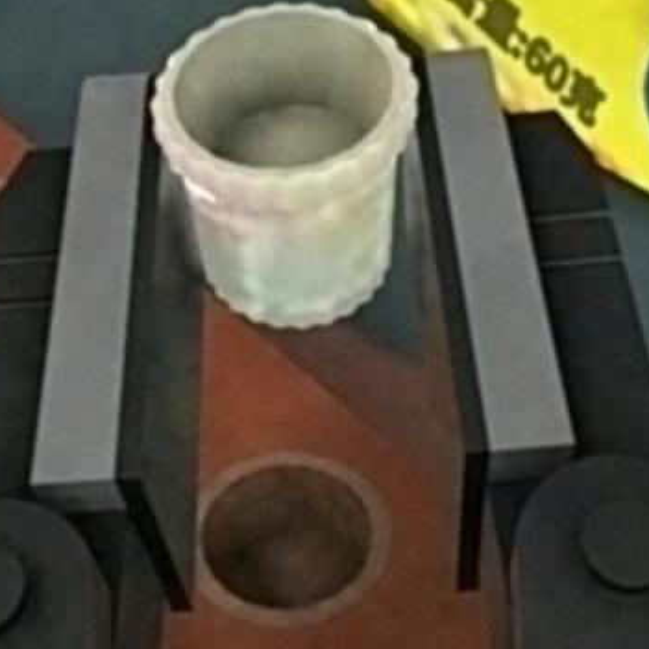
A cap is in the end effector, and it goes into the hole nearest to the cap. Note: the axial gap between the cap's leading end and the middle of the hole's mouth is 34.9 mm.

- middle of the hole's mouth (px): [286, 533]
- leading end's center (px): [297, 261]
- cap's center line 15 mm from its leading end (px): [282, 147]
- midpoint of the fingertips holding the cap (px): [297, 198]
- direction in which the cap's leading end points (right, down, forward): [0.06, 0.63, 0.77]
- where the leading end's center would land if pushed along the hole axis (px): [316, 499]
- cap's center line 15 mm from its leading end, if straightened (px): [287, 125]
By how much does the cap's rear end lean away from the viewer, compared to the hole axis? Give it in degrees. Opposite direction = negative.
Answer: -10
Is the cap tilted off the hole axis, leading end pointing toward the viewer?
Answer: no
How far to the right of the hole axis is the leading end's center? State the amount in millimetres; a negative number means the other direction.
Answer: +3.5
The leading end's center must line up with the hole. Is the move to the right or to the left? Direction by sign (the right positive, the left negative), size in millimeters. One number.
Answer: -3.5
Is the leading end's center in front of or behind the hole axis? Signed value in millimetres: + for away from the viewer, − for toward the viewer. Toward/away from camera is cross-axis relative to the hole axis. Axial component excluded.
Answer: +3.8
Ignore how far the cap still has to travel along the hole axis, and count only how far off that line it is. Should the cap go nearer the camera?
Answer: Yes
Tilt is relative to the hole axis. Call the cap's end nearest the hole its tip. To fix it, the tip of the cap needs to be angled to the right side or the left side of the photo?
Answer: It needs to be angled to the left side.
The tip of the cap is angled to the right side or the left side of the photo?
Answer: It is angled to the right side.
